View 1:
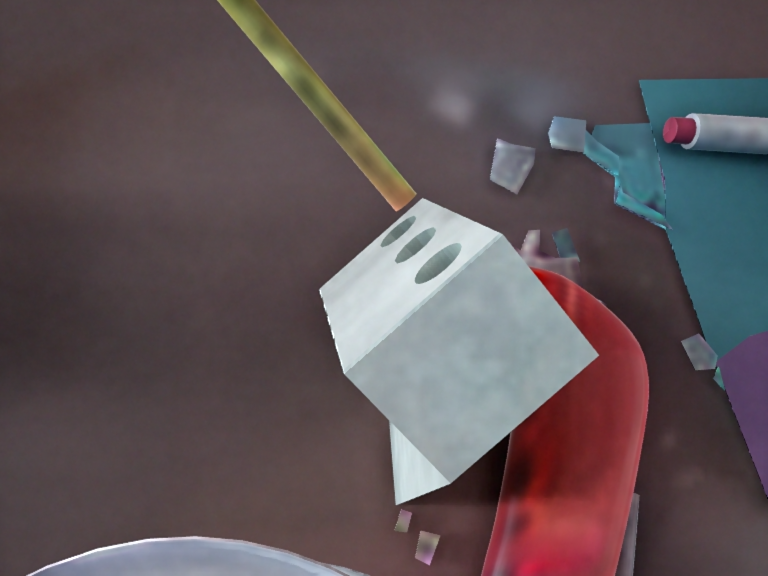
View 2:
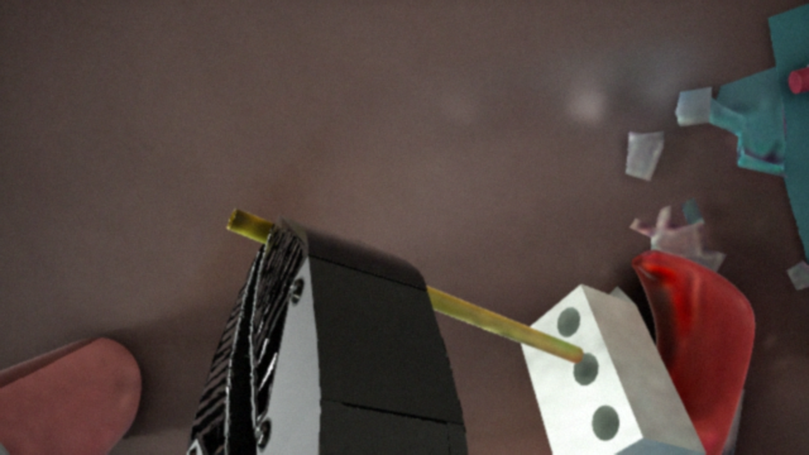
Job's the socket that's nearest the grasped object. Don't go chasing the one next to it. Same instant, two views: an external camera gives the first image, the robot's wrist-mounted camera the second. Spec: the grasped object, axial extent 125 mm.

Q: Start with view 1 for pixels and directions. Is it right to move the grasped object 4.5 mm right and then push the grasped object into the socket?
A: No. That move goes the wrong way. Swing the grasped object's tail end 4 degrees toward the camera, pivoting on its leading end. Move the grasped object 4.5 mm left. Then push it straight in.
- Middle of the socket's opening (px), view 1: [415, 245]
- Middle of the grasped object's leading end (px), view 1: [406, 202]
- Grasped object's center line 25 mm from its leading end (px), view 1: [331, 112]
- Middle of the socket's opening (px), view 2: [585, 369]
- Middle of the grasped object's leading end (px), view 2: [577, 355]
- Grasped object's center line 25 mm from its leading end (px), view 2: [522, 333]
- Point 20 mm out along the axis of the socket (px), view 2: [544, 356]
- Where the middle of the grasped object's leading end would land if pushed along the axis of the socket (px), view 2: [594, 360]
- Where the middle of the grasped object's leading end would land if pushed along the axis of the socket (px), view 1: [430, 231]

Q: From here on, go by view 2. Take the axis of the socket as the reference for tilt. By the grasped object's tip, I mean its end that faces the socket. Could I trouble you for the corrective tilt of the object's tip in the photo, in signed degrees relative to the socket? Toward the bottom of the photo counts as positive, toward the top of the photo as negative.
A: -3°

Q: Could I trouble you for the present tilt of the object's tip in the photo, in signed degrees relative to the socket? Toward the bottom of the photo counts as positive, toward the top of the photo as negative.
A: +3°
